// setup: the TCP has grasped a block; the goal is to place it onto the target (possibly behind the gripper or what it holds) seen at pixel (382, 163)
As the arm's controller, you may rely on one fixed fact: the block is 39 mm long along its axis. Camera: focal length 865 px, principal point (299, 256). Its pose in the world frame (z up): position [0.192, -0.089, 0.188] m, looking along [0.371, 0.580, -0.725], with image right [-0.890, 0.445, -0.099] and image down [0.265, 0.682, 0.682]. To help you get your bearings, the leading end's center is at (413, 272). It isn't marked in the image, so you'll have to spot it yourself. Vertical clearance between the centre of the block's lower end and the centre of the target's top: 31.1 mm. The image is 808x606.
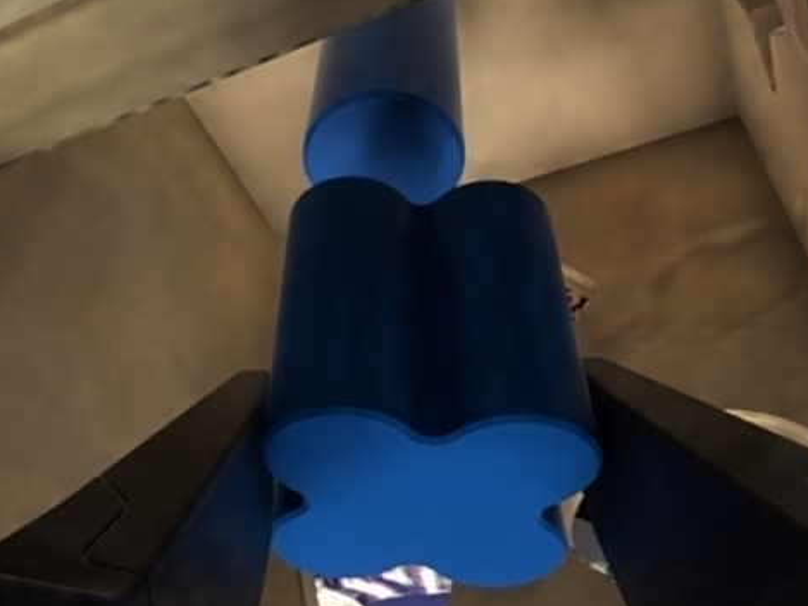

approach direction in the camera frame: [0.10, -0.68, 0.73]
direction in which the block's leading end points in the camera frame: [0.07, -0.68, 0.73]
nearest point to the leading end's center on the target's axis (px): (377, 286)
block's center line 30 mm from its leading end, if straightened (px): (412, 441)
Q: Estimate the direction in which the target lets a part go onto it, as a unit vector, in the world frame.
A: [0.00, 0.00, -1.00]
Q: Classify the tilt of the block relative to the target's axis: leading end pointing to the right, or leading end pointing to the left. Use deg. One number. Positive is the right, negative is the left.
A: -1.6
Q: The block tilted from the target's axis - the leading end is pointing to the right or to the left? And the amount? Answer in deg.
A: left, 1.6°
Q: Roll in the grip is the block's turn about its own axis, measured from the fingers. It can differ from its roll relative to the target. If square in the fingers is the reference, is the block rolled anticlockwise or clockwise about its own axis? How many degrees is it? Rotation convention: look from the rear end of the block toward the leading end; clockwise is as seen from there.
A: clockwise, 2.7°
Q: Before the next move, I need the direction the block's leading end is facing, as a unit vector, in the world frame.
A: [0.03, -0.01, -1.00]
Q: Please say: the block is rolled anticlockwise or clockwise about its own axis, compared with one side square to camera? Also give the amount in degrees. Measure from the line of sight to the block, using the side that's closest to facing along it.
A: clockwise, 5.4°
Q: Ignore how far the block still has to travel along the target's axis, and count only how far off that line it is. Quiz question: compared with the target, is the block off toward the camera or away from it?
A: Toward it
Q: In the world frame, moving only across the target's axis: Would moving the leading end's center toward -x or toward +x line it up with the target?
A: +x
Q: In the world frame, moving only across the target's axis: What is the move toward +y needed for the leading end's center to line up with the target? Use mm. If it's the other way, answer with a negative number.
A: +0.8
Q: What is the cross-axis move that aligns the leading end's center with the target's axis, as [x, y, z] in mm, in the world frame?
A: [6.2, 0.8, 0.0]
